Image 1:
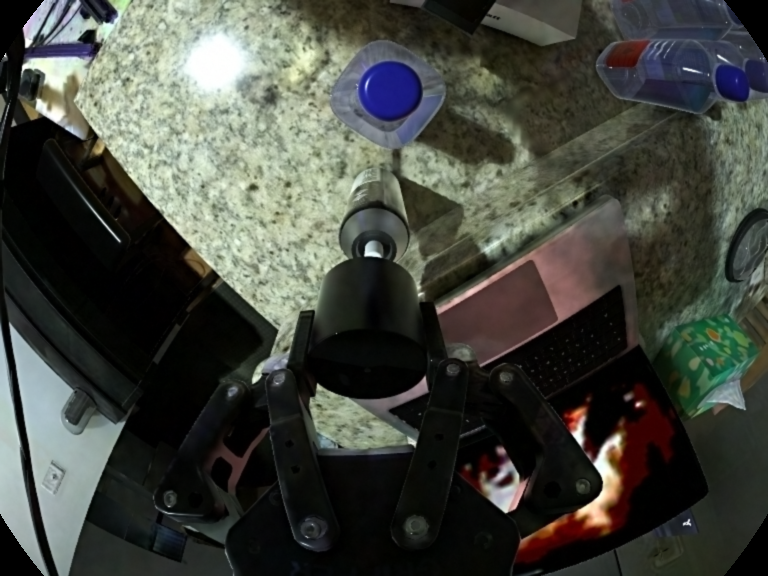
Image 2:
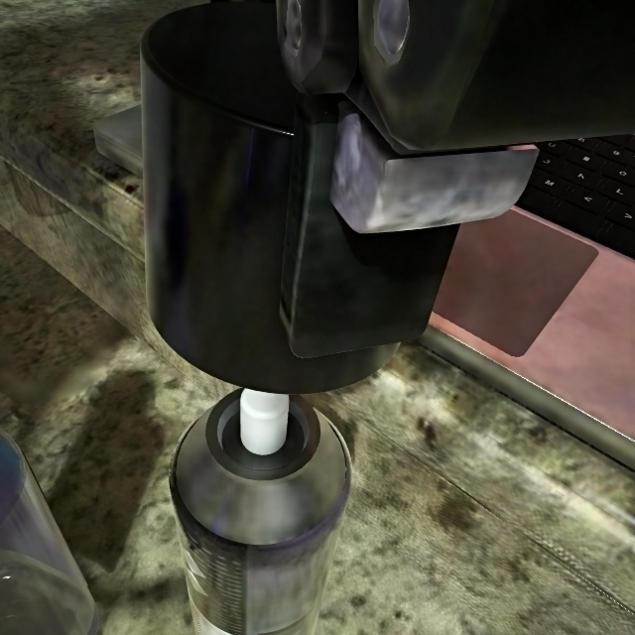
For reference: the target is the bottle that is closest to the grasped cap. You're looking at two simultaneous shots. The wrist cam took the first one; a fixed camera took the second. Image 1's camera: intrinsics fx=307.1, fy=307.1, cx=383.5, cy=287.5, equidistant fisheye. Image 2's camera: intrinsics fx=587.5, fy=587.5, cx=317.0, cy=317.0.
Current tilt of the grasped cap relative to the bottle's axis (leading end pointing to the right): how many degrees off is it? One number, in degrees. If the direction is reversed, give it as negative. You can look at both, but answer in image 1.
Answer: -1.2
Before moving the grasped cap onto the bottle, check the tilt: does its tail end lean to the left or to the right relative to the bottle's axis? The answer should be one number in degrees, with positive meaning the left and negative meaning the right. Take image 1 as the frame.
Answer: -1.2
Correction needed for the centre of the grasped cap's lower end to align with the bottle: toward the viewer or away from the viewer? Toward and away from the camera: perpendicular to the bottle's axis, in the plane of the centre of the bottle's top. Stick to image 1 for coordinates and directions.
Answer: Toward
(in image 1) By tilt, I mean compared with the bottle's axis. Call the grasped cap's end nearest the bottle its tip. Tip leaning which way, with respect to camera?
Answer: Toward the camera.
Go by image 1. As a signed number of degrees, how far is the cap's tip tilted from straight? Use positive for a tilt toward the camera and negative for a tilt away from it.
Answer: +5.2°
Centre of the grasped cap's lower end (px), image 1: (368, 297)
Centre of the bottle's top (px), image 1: (373, 260)
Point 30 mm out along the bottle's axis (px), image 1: (372, 288)
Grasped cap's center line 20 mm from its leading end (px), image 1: (368, 324)
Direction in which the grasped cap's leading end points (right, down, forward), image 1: [-0.03, -0.64, 0.77]
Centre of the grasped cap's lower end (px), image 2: (279, 294)
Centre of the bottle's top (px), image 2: (265, 396)
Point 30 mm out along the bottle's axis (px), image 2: (268, 308)
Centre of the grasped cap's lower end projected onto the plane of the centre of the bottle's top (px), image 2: (273, 402)
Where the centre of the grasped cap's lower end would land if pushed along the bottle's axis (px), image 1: (370, 263)
